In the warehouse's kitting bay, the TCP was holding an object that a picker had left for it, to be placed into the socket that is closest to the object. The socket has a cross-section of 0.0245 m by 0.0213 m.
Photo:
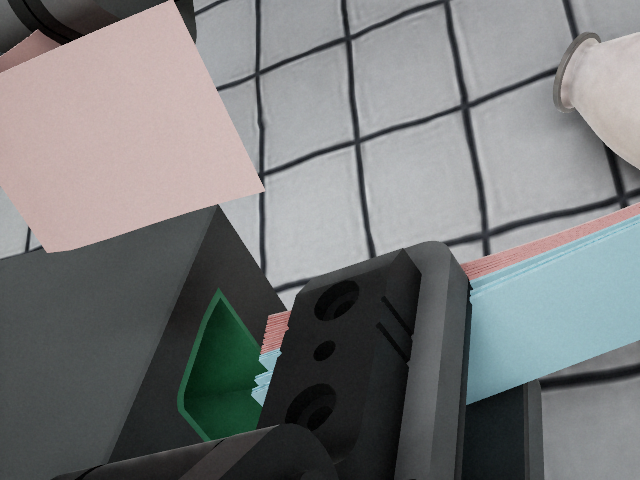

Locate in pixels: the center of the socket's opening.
(237, 393)

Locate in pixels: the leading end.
(289, 387)

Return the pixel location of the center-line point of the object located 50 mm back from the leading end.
(600, 283)

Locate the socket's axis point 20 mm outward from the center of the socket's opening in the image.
(351, 376)

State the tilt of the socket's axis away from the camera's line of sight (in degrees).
59°

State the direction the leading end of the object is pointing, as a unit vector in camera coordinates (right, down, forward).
[-0.84, 0.35, 0.41]

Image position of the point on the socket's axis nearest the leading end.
(280, 387)

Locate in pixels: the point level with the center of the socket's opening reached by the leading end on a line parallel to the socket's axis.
(246, 393)

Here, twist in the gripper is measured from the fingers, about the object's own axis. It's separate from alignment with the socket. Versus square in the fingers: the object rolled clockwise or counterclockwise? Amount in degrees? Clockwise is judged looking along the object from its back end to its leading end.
0°

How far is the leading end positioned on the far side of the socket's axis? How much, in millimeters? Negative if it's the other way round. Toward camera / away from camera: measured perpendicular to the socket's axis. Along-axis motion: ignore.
+2.7

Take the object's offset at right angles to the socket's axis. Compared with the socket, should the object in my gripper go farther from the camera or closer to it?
It should go closer to the camera.

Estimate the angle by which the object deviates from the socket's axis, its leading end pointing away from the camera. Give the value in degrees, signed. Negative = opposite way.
+3

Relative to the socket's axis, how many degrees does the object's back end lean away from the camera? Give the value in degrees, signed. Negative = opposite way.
-3

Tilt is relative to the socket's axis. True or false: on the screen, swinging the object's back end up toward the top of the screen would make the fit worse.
True

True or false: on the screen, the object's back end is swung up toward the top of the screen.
True
